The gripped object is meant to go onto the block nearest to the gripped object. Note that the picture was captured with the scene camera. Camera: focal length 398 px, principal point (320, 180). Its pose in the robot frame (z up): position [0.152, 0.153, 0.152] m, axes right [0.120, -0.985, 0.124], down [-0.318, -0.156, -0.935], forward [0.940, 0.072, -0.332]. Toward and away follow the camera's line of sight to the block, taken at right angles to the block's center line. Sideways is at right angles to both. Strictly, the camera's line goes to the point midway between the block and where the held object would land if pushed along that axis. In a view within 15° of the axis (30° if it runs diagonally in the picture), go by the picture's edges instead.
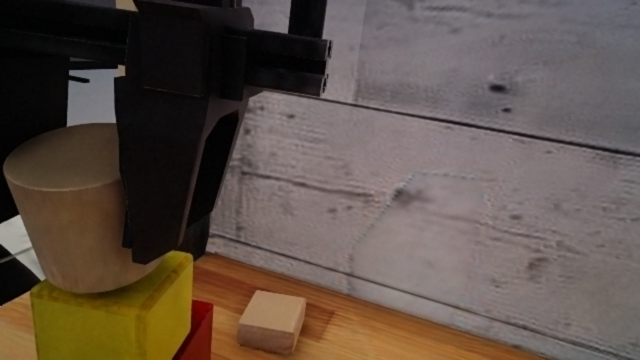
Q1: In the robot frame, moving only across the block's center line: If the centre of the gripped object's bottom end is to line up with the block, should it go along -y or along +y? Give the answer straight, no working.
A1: -y
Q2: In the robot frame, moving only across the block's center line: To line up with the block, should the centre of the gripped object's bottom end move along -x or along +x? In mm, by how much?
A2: 3 mm +x
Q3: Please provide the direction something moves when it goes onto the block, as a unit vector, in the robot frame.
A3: [0.00, 0.00, -1.00]
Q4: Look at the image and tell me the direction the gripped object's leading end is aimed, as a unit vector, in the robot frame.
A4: [0.24, 0.01, -0.97]
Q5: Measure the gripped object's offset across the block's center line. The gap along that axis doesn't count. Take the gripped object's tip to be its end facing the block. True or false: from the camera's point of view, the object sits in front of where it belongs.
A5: True
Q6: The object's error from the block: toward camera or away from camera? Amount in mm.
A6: Toward camera, 2 mm.
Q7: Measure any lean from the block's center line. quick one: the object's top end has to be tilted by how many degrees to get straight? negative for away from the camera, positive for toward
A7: -12°
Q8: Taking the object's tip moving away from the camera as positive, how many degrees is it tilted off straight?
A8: 12°
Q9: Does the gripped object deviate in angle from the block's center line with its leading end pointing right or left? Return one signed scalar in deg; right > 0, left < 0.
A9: 7
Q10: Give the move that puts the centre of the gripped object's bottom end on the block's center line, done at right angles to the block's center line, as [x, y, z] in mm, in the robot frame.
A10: [2.7, -0.7, 0.0]
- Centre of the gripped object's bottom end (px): (109, 249)
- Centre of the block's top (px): (119, 267)
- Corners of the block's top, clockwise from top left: (25, 289), (102, 234), (193, 250), (141, 310)
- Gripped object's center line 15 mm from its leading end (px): (97, 202)
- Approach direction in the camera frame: [-0.12, 0.94, 0.33]
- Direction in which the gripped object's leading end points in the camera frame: [-0.10, 0.83, 0.55]
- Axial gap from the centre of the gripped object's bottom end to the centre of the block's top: 7 mm
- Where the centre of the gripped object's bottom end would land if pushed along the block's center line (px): (110, 272)
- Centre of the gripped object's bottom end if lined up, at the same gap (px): (118, 244)
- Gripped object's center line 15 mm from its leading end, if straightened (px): (106, 195)
